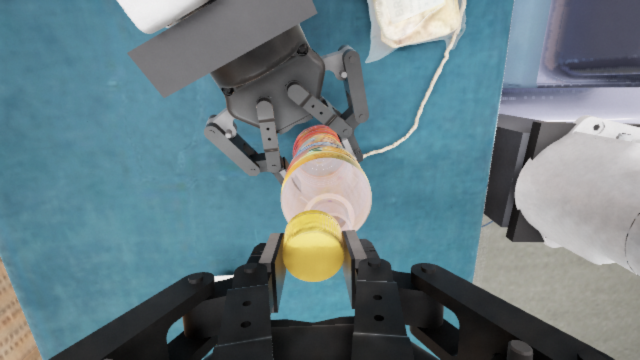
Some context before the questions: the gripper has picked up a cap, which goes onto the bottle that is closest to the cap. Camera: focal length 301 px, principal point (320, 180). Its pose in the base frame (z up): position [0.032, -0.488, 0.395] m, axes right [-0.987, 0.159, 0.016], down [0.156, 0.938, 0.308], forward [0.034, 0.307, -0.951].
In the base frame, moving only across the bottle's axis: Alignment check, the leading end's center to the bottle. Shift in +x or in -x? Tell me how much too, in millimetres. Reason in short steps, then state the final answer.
Move right ≈ 9.6 mm, along [-0.99, 0.11, 0.00]
Move away from the camera ≈ 2.8 mm, along [0.11, 0.99, 0.00]
x: 9.6 × -0.99 + 2.8 × 0.11 = -9.2 mm
Answer: -x, 9.2 mm
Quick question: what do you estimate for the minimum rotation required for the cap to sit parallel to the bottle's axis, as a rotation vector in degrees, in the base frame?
[1, 1, 0]
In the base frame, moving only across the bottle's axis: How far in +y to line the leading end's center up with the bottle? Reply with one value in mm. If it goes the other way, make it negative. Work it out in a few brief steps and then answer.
Move right ≈ 9.6 mm, along [-0.99, 0.11, 0.00]
Move away from the camera ≈ 2.8 mm, along [0.11, 0.99, 0.00]
y: 9.6 × 0.11 + 2.8 × 0.99 = 3.8 mm
Answer: 3.8
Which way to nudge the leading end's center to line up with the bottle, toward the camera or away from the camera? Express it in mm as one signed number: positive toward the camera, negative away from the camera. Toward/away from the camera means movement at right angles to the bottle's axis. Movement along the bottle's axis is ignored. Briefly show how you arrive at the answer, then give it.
Leading end at (313, 235), bottle at (330, 233)
Gap along the axis ≈ 7.3 mm
Pushed straight on, it lands at (313, 229)
Its miss has a component of 4.5 px toward the camera
Scale that way ≈ 1.6 px/mm
Offset = 4.5 / 1.6 = 2.8 mm
Answer: -2.8
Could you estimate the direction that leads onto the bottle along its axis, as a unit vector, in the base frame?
[0.00, 0.00, -1.00]
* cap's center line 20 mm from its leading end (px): (313, 257)
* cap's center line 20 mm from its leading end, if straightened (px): (312, 256)
